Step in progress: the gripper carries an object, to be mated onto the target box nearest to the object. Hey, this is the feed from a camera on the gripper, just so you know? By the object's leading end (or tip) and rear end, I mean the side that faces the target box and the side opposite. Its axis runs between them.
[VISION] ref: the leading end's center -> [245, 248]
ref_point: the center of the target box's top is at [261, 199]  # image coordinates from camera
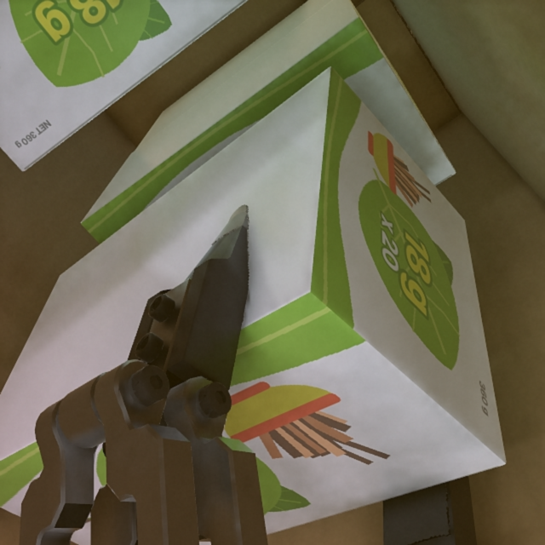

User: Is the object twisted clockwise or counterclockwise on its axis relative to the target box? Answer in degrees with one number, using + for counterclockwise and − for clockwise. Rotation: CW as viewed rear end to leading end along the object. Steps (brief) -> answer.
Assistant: Across its leading end, its midline runs from [172, 186] to [308, 302]
Matched to the target box, that would run from [179, 181] to [301, 306]
So it's rolled about 5° counterclockwise
Answer: 5

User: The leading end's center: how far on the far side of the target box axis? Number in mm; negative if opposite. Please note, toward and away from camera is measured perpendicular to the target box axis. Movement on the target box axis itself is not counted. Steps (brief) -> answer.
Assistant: Leading end at [245, 248], target box at [261, 199]
Gap along the axis ≈ 31.8 mm
Pushed straight on, it lands at [251, 213]
Its miss has a component of 15.4 px farther from the camera
Scale that way ≈ 2.25 px/mm
Offset = 15.4 / 2.25 = 6.8 mm
Answer: 6.8

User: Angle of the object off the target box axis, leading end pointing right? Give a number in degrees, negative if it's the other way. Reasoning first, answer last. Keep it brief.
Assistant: Leading end at [245, 248]
10 mm back along its center line: [241, 267]
If it were straight, that would be at [243, 261]
The difference has a component of 0.8 px left
At about 2.81 px/mm, that's 0.8 / 2.81 = 0.3 mm
Its rear end leans asin(0.3 / 10) = 2° that way, so its leading end points right
Answer: 2

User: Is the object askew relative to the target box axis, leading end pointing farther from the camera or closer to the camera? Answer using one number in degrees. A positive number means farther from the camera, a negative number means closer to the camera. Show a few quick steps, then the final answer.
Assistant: If it were straight, the object would be seen about 27° from end-on
It's seen about 43° from end-on
Its rear end leans 43 - 27 = 16° farther from the camera, so its leading end points closer to the camera
Answer: -16
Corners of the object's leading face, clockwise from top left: [60, 273], [331, 63], [465, 218], [190, 365]
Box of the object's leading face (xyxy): [60, 63, 465, 365]
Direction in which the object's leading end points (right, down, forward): [0.11, -0.69, 0.72]
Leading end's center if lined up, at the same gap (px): [256, 233]
